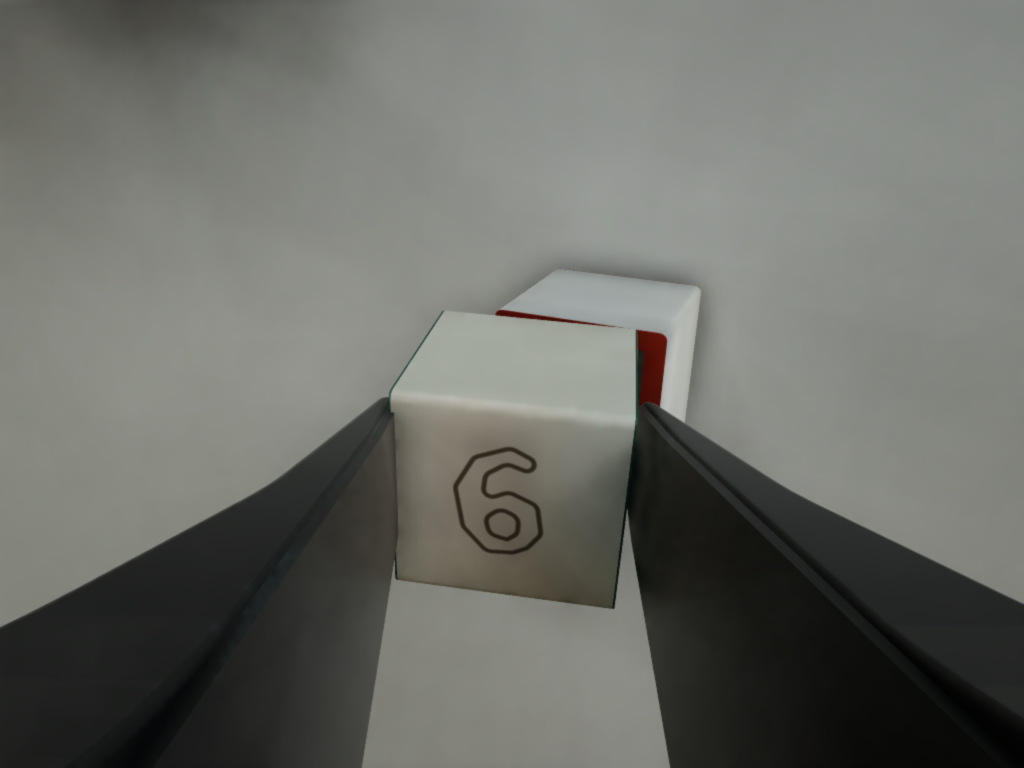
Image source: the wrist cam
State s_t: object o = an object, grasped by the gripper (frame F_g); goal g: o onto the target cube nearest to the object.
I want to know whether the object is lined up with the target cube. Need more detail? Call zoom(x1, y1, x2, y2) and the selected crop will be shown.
zoom(220, 140, 710, 630)
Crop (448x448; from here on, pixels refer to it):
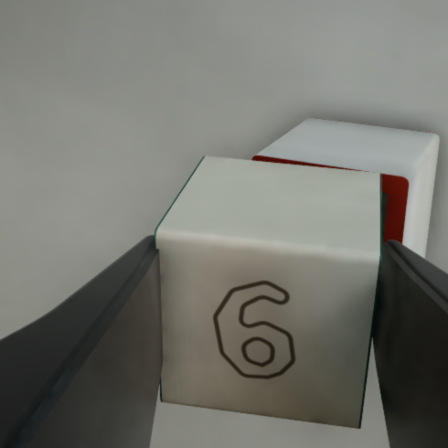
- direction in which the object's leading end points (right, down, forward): [0.15, -0.43, 0.89]
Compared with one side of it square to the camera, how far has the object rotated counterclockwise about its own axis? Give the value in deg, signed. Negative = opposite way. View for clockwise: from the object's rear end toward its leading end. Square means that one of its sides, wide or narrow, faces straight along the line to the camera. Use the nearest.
10
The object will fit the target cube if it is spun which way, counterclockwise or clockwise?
counterclockwise
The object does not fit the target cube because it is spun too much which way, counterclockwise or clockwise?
clockwise
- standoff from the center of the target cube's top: 7.6 mm
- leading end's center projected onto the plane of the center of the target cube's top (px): (302, 224)
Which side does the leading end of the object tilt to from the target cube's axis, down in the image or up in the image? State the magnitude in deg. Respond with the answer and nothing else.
up, 3 deg
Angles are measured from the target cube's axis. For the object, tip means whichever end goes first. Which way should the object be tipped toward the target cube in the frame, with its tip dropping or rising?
dropping
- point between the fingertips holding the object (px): (264, 257)
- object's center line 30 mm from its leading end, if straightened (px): (212, 318)
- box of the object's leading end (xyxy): [204, 153, 382, 319]
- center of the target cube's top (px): (322, 241)
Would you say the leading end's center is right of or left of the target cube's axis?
left
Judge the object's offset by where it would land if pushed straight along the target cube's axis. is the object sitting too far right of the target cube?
no
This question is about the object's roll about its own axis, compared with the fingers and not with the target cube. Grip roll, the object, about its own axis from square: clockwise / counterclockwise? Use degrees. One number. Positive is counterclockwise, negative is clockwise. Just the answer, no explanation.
0
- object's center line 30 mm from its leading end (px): (261, 336)
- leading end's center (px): (287, 239)
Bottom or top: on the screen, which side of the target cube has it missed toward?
top
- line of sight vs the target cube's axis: 29 deg
